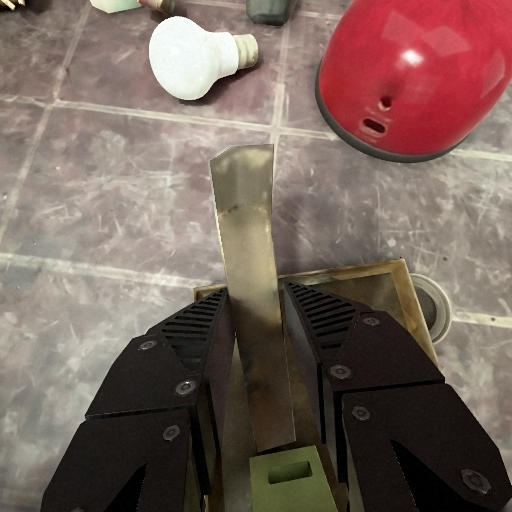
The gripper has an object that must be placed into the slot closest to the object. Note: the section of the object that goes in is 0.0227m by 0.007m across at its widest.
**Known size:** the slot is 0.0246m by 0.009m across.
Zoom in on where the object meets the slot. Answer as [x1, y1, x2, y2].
[140, 270, 380, 510]
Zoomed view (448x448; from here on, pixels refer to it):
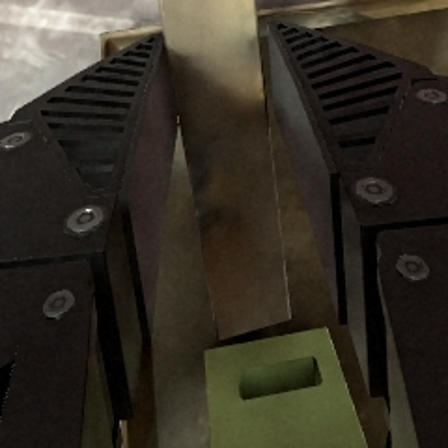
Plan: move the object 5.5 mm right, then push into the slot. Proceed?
No. Turn the object 4° clockwise, as seen from its tail end. Then make that move, and slide it straight in.
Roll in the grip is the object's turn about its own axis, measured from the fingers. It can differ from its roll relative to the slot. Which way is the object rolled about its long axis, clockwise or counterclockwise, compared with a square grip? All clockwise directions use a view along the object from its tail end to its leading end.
counterclockwise
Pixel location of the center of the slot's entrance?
(279, 377)
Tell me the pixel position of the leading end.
(252, 322)
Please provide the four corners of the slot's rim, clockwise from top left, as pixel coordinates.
(236, 370), (315, 355), (323, 384), (240, 401)
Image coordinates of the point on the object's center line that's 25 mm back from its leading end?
(242, 248)
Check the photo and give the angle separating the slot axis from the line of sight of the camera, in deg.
39
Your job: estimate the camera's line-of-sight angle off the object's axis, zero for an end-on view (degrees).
43
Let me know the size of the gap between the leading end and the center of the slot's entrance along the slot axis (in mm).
19.6
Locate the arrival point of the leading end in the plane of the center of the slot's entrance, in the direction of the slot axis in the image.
(260, 378)
